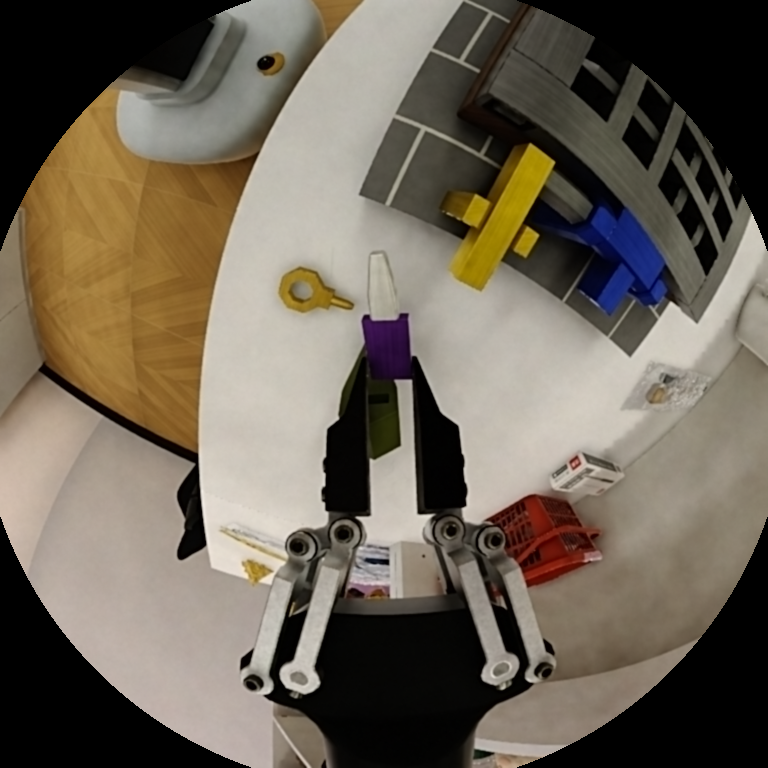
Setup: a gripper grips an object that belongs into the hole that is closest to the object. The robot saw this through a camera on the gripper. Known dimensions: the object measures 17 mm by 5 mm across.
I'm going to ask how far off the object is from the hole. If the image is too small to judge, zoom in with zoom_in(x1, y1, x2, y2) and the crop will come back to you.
zoom_in(270, 190, 520, 440)
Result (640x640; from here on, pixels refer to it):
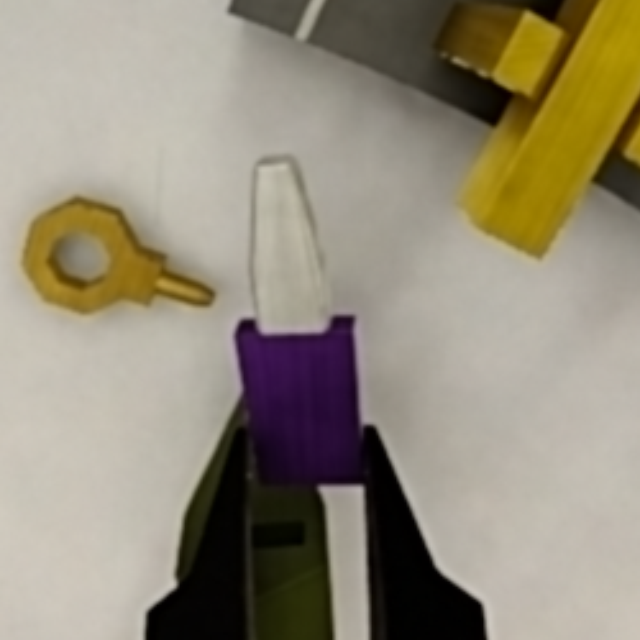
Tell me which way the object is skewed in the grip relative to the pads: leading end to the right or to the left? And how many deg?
5.8° right
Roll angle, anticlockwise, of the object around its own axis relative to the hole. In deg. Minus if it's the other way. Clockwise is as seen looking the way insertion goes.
-8.2
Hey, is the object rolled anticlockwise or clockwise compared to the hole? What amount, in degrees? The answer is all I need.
8.2° clockwise
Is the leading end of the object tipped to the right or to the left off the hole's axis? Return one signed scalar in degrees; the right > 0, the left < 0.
1.3
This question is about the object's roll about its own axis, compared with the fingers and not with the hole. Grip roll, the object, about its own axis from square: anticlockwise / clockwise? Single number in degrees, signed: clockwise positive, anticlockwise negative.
8.5
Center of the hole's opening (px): (252, 536)
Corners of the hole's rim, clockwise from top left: (202, 528), (303, 521), (304, 544), (199, 551)
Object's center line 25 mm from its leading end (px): (296, 342)
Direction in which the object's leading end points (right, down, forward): [0.11, 0.75, 0.66]
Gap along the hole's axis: 11.6 mm
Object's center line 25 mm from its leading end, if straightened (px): (300, 340)
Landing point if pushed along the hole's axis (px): (317, 528)
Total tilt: 1.5°
